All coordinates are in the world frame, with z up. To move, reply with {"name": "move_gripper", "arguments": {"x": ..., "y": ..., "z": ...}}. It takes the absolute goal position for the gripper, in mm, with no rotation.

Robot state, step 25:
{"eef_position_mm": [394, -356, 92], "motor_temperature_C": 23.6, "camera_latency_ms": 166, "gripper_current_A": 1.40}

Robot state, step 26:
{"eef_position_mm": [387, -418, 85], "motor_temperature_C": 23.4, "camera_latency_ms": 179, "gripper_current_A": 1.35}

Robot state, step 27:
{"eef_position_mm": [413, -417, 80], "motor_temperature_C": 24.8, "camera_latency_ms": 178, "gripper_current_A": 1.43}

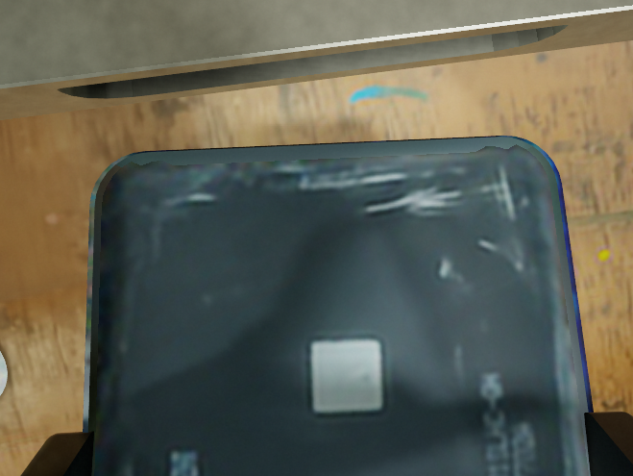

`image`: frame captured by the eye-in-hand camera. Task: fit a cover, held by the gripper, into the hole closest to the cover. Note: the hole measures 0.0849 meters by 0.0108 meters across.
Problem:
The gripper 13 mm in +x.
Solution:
{"name": "move_gripper", "arguments": {"x": 426, "y": -417, "z": 80}}

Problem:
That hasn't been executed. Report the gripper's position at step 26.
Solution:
[387, -418, 85]
